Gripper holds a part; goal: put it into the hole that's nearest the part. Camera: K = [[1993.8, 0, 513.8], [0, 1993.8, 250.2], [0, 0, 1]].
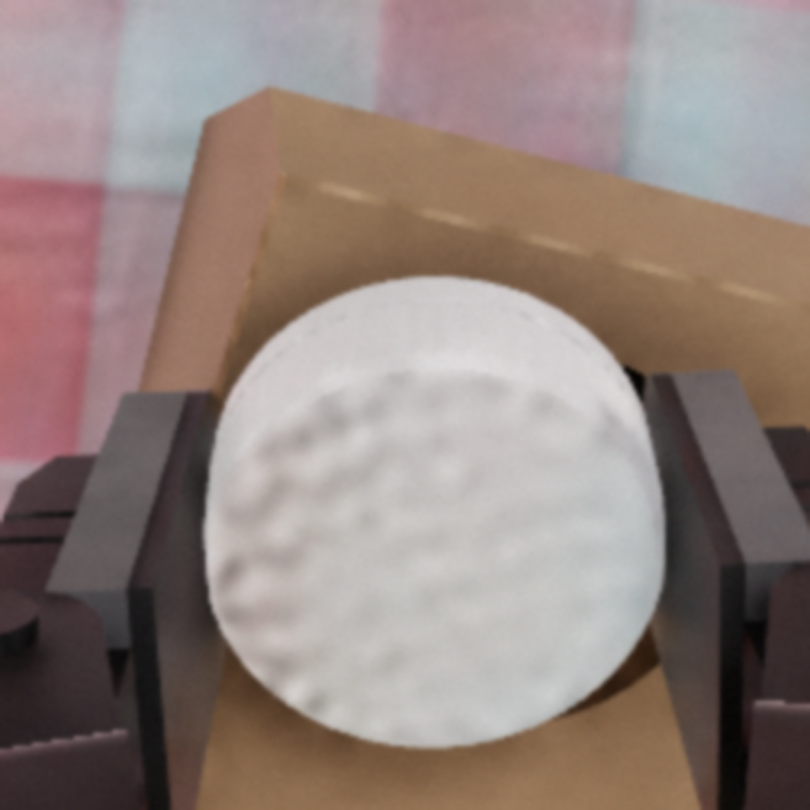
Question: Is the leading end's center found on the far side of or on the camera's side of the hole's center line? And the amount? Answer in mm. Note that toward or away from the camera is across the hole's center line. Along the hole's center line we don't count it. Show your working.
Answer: Leading end at [433, 474], hole at [512, 545]
Gap along the axis ≈ 5.3 mm
Pushed straight in, it lands at [426, 442]
Its miss has a component of 121.5 px towards the camera
Scale that way ≈ 10.09 px/mm
Offset = 121.5 / 10.09 = 12.0 mm
So: Camera's side, 12.0 mm
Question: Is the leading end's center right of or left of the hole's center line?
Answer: Left
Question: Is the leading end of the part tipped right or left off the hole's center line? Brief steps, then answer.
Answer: Leading end at [433, 474]
10 mm back along its center line: [435, 541]
If it were straight, that would be at [448, 540]
The difference has a component of 12.5 px left
At about 13.09 px/mm, that's 12.5 / 13.09 = 1.0 mm
Its tail end leans asin(1.0 / 10) = 6° that way, so its leading end points right
So: Right
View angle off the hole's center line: 33°
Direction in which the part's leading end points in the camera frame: [-0.06, -0.41, 0.91]
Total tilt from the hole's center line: 6°
